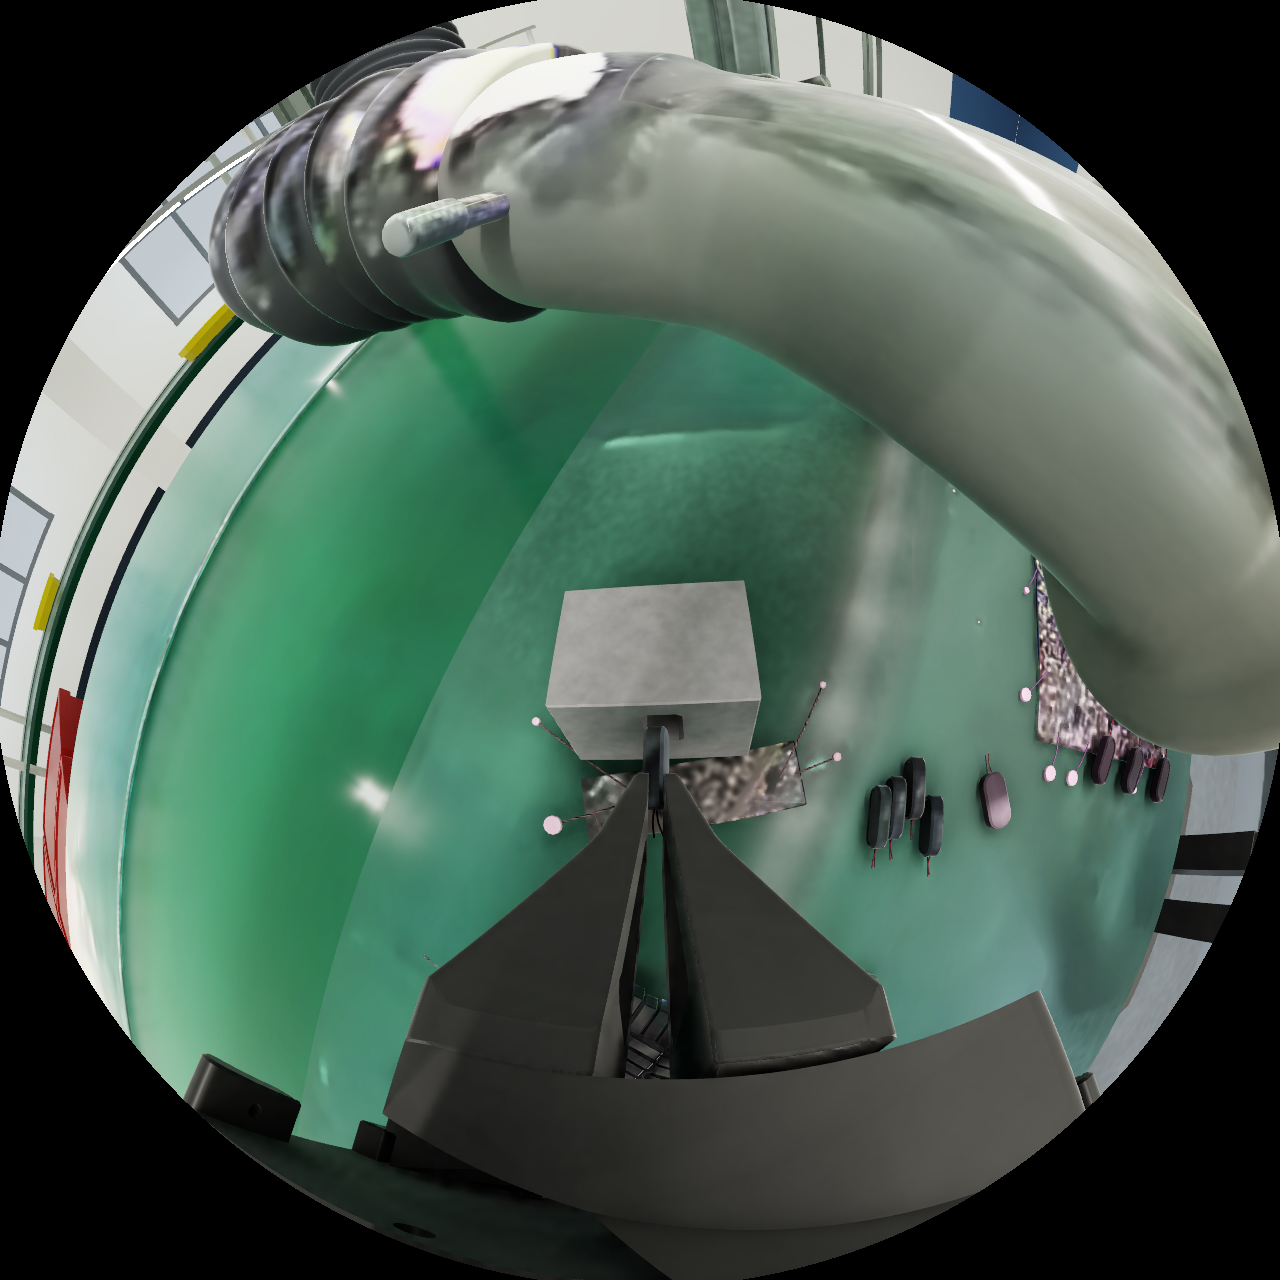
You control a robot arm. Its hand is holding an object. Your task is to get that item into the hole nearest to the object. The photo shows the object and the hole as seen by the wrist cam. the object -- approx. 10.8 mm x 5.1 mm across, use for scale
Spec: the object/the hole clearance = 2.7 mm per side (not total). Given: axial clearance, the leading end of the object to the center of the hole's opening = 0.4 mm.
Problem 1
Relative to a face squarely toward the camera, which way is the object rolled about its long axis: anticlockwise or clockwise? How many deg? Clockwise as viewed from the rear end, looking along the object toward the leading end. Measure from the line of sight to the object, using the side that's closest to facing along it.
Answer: 10° anticlockwise

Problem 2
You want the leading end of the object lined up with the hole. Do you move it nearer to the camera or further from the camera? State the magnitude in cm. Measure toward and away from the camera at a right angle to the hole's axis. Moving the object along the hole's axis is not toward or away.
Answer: 0.20 cm further

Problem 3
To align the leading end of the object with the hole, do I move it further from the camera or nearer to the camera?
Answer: Further

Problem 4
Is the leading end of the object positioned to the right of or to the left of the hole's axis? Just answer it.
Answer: Left

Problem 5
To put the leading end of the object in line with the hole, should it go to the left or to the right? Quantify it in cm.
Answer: 0.17 cm right

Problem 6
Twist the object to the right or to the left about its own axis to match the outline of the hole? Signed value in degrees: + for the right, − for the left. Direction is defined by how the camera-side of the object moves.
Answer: +5

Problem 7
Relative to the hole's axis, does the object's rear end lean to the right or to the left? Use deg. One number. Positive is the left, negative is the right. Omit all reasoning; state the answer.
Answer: 0

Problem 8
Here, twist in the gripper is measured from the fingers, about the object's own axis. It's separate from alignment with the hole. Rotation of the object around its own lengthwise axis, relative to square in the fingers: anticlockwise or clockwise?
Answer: Anticlockwise

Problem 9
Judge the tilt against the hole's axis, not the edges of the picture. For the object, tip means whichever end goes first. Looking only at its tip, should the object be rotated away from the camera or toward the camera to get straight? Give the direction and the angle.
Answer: Away from the camera, 11°

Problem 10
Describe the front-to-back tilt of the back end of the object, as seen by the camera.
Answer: Leaning away from the camera

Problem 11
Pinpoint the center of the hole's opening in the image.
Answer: (663, 728)

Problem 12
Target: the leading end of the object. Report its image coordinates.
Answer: (657, 726)

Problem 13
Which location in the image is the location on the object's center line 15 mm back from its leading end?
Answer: (656, 784)

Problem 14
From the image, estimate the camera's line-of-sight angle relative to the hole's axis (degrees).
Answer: 65

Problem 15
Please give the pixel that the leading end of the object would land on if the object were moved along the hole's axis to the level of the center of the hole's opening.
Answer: (657, 725)
